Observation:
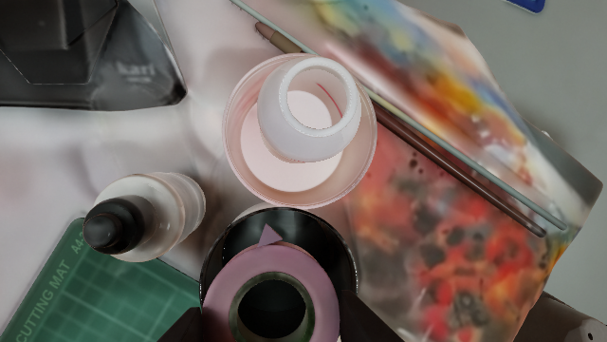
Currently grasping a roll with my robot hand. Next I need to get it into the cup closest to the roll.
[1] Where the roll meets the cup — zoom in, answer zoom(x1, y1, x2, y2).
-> zoom(130, 62, 410, 342)
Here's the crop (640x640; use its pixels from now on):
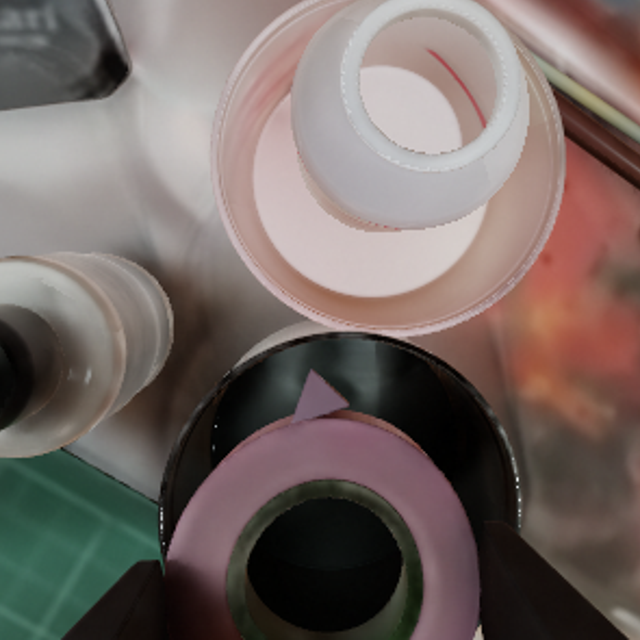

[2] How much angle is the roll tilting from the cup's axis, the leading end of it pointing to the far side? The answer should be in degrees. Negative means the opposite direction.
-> 9.5

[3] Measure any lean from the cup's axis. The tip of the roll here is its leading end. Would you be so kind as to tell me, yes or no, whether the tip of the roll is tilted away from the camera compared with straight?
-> Yes

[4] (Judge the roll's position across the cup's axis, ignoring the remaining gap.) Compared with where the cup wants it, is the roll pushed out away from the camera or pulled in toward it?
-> Pulled in

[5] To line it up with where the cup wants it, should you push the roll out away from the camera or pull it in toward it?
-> Push out
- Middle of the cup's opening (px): (344, 513)
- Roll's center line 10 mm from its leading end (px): (324, 564)
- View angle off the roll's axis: 10.7°
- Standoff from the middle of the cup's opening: 0.021 m
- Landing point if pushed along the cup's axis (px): (322, 507)
